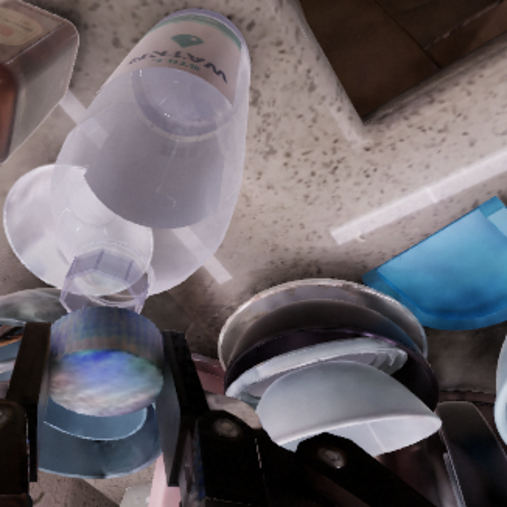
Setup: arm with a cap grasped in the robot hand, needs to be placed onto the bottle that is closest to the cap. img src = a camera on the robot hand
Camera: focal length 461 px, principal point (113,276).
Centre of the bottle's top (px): (100,303)
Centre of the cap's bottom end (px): (104,343)
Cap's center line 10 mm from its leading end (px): (103,373)
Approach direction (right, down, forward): [0.24, -0.63, 0.74]
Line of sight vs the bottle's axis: 46 degrees
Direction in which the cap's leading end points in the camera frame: [0.01, -0.69, 0.72]
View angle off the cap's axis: 52 degrees
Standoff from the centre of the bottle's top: 17.4 mm
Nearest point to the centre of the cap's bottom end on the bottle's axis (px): (84,343)
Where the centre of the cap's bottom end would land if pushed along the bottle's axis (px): (118,303)
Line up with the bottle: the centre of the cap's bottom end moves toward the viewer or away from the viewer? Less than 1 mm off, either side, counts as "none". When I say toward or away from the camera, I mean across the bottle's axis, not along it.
Away
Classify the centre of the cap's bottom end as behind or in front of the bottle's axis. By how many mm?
In front, 3.0 mm
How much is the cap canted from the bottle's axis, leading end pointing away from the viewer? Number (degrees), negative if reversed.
0
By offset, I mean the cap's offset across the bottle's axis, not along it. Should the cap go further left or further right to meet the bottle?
left
